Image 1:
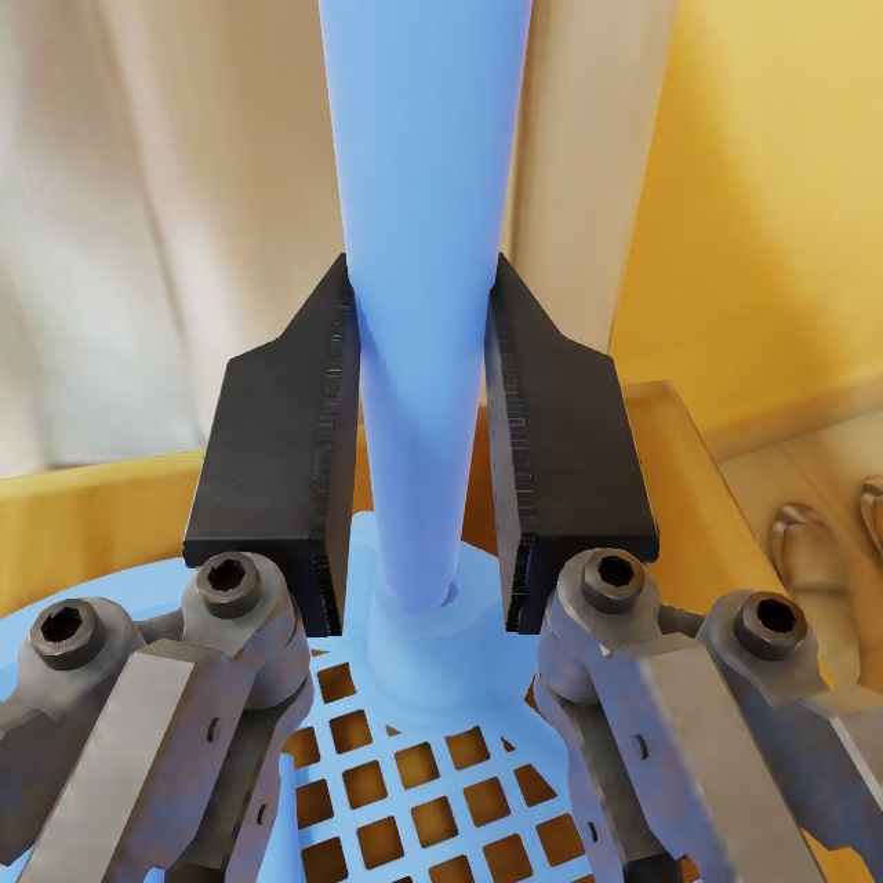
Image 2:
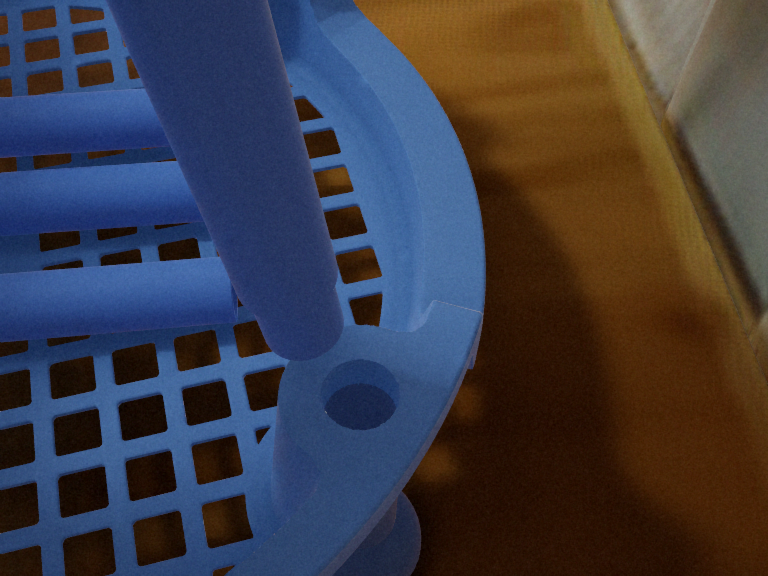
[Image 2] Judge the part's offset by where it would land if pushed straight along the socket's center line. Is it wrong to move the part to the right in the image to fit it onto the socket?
No
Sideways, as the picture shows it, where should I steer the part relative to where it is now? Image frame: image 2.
Further right
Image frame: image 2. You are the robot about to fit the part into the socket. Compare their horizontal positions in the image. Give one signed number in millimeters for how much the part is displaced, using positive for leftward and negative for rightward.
+12 mm
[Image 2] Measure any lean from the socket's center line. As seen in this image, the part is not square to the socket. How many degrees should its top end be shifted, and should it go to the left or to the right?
8 degrees, to the right
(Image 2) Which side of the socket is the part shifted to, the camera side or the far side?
The far side, 6 mm.
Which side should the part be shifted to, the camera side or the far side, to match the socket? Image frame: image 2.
The camera side, 6 mm.
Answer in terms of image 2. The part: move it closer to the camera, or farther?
Closer
